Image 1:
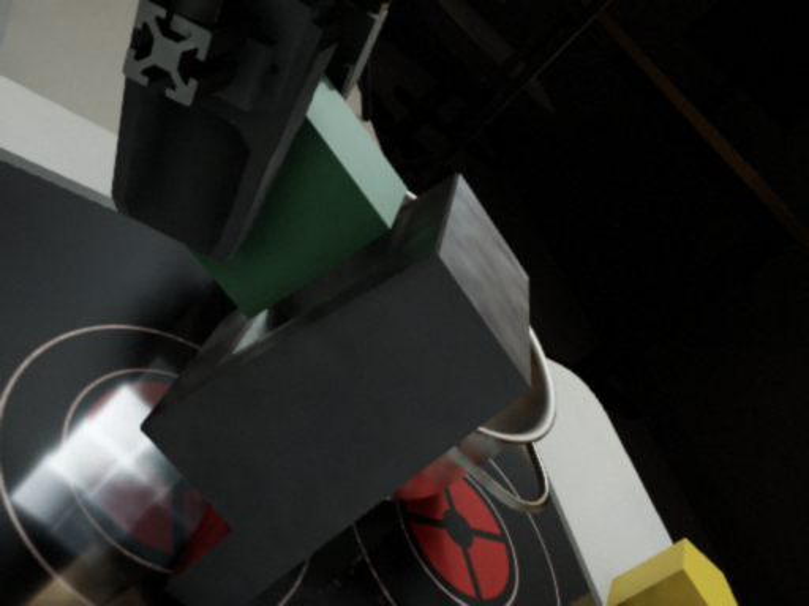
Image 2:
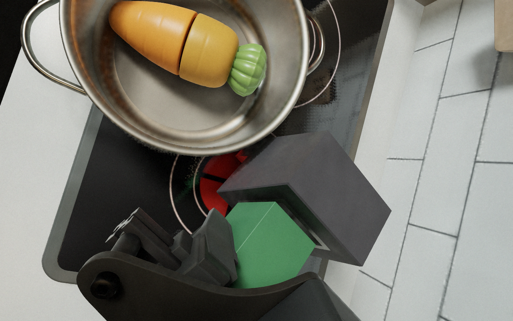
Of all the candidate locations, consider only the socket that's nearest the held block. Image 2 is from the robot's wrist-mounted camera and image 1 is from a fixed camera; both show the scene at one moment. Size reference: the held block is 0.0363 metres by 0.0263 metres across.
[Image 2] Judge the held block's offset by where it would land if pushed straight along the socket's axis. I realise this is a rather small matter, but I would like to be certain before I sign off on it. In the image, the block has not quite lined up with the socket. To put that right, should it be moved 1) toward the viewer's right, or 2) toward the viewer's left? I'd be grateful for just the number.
1
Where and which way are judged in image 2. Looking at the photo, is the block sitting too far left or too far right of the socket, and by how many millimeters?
Too far left, 2.5 mm
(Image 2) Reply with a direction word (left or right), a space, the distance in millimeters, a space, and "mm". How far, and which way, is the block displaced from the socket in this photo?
left 2.5 mm
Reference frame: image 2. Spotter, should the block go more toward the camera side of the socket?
No
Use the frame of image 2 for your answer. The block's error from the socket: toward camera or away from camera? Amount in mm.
Toward camera, 6.3 mm.
